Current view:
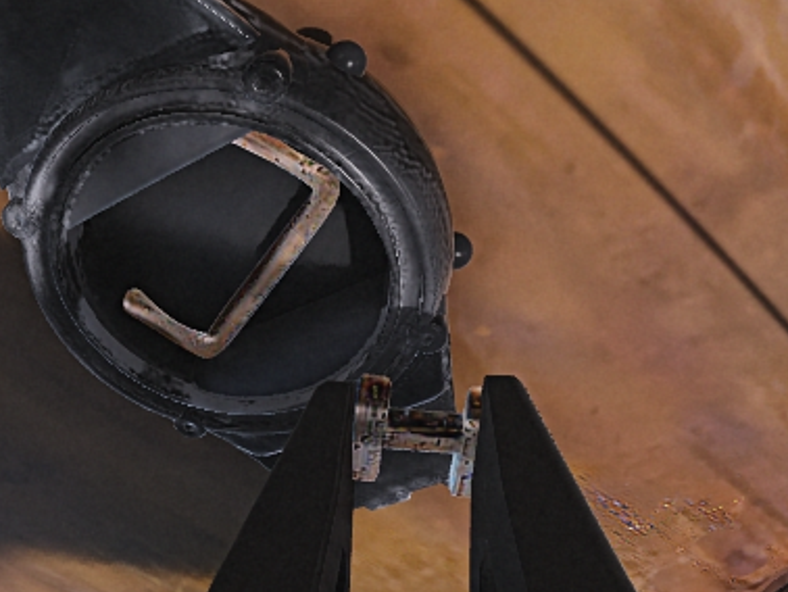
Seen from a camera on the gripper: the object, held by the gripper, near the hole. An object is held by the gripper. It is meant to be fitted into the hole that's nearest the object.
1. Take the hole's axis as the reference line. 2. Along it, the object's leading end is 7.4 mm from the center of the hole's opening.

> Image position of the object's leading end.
(420, 426)
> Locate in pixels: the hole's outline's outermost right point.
(388, 315)
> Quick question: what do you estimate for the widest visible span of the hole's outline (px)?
344
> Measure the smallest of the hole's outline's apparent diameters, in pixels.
274
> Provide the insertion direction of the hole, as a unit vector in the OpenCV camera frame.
[-0.03, -0.52, 0.86]
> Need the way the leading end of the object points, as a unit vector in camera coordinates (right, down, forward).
[-0.03, -0.52, 0.85]
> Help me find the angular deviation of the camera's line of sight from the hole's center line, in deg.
38
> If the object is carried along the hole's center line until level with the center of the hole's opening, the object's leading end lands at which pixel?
(421, 378)
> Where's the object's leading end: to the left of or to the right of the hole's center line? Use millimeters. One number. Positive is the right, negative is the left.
+23
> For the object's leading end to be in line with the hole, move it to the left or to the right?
Left
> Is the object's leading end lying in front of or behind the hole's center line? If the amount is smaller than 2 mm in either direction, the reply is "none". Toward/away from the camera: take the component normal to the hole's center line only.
Behind
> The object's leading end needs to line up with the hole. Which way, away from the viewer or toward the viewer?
Toward
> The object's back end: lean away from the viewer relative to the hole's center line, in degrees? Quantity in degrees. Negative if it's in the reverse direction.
0
